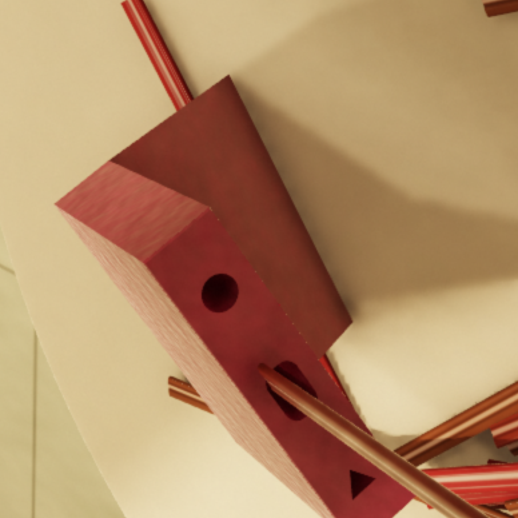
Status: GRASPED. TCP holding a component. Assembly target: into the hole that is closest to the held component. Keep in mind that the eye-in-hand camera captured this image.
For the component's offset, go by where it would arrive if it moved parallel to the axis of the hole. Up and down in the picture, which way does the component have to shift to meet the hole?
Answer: Down

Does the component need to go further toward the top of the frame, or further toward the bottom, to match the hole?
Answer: Further toward the bottom

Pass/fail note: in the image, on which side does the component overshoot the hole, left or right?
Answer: Left

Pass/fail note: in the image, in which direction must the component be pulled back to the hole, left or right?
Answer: Right

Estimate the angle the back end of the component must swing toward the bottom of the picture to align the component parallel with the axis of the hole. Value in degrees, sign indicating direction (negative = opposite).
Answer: 4.1

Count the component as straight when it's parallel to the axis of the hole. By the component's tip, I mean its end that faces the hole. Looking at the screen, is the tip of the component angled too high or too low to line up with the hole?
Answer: Too low

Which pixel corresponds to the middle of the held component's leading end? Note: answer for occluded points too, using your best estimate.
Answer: (270, 378)

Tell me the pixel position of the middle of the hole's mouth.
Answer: (291, 390)

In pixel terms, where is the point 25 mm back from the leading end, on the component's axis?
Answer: (324, 416)

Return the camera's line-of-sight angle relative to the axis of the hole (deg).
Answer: 30.0°

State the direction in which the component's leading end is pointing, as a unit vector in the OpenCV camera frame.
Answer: [-0.29, -0.04, 0.96]

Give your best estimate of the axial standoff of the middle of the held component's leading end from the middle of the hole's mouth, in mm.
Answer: 1 mm

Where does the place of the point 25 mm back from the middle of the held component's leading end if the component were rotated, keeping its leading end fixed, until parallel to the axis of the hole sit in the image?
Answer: (338, 426)

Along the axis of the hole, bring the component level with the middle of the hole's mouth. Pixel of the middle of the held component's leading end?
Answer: (267, 376)

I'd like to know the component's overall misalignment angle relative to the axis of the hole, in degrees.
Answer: 6.5°
